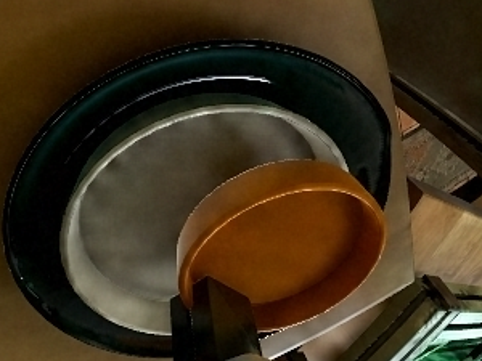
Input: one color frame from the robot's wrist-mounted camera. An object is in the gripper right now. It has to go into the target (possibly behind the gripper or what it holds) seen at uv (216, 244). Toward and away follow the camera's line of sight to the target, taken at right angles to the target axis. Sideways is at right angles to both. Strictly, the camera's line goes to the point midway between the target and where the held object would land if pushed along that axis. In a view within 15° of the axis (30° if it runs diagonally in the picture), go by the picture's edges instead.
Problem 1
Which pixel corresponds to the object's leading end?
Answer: (276, 241)
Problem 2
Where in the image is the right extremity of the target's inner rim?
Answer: (345, 184)
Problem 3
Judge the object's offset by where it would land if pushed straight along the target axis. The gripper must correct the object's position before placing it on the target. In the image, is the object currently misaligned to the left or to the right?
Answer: To the right
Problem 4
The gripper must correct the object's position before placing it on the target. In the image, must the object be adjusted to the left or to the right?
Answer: To the left
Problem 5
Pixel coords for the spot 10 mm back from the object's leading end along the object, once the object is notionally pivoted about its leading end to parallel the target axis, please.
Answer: (289, 266)
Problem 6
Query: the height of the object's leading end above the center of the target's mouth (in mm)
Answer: 10 mm
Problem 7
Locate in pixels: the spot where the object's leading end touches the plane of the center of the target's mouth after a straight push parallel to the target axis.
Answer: (264, 219)
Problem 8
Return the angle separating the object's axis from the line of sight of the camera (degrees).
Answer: 49.3°
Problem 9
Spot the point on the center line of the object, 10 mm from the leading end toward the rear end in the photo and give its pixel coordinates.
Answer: (287, 267)
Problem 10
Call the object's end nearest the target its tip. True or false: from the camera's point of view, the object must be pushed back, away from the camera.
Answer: True
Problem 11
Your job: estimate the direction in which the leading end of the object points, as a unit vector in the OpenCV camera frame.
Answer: [-0.17, -0.57, 0.80]
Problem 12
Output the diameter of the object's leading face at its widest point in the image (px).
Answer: 200 px
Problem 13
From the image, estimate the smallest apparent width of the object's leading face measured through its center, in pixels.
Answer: 133 px
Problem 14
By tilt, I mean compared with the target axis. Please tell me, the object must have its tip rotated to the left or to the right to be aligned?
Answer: To the left.
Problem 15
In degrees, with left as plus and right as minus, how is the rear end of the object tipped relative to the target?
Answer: +3.7°
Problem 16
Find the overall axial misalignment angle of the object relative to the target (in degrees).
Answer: 3.7°
